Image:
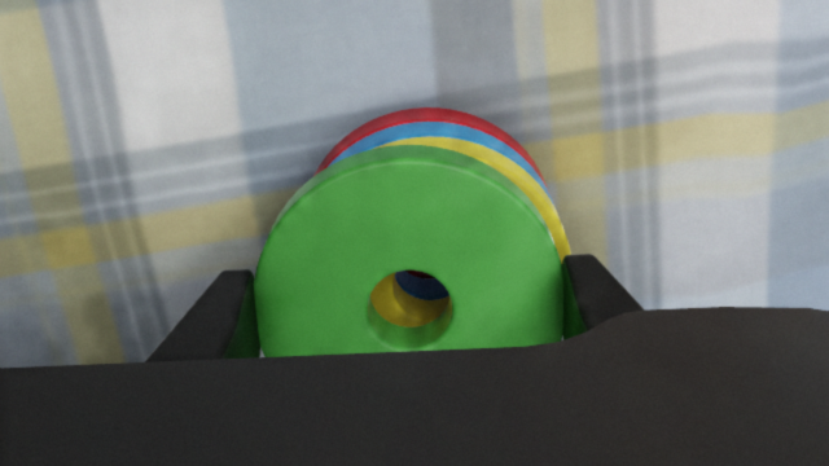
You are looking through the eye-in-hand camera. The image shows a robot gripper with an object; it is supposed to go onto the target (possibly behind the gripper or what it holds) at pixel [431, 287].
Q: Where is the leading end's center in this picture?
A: (410, 288)

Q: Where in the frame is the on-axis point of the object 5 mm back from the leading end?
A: (409, 302)

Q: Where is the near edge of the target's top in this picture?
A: (428, 150)

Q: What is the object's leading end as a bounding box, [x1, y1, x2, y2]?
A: [260, 143, 560, 420]

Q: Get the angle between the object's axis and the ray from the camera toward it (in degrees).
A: 23°

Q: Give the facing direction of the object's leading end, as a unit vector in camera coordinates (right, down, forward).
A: [0.00, -0.34, 0.94]

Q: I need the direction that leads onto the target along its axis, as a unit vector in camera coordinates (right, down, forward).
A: [-0.01, -0.39, 0.92]

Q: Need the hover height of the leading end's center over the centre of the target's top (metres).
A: 0.0066 m

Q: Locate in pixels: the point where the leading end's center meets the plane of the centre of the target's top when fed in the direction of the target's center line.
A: (410, 269)

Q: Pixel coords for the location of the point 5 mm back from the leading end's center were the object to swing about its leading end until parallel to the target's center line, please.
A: (410, 304)

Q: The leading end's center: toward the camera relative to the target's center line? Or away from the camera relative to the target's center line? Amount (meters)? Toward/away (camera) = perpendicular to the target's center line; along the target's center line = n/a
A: Toward, 0.0031 m

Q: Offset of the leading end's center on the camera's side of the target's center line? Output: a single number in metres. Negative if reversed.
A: 0.0031

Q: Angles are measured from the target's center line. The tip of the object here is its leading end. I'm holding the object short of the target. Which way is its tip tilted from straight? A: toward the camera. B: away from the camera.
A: B

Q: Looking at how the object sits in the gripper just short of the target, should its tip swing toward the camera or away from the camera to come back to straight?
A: Its tip should swing 3° toward the camera.

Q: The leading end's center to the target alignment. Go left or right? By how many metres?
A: Right, 0.0032 m

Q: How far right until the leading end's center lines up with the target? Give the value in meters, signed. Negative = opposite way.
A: 0.0032

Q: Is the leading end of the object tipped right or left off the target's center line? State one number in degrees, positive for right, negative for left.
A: 0
